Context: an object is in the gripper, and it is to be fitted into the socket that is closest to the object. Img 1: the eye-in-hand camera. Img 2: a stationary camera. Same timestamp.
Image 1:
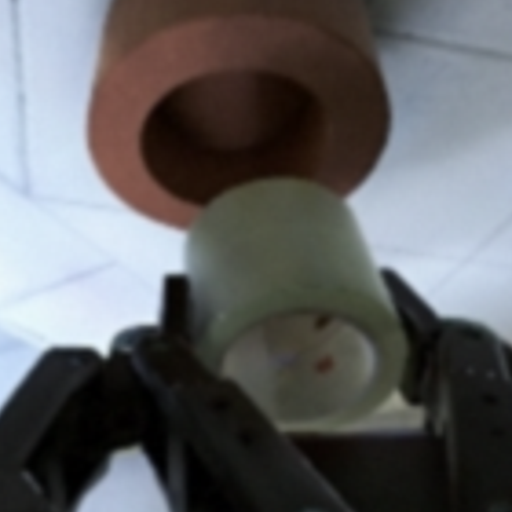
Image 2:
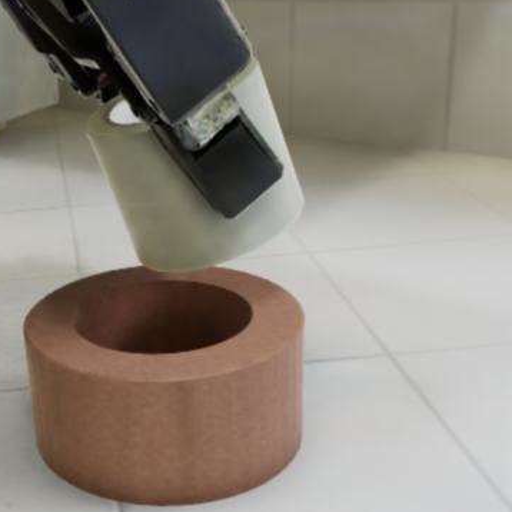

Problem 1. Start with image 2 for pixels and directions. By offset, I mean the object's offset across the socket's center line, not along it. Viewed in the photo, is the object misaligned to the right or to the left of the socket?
Right
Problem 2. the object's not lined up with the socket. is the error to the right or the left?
to the right
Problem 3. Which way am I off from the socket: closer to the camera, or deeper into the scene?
Deeper into the scene.
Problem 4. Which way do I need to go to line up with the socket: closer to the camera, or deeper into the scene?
Closer to the camera.
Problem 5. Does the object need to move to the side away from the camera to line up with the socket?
No
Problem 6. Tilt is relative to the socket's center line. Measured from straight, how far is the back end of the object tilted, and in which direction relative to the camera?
4°, toward the camera
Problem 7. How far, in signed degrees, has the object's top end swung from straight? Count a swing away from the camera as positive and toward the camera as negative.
-4°
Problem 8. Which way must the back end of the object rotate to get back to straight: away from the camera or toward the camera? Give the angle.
Away from the camera, 4°
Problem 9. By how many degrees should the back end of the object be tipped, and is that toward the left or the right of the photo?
17°, toward the right.
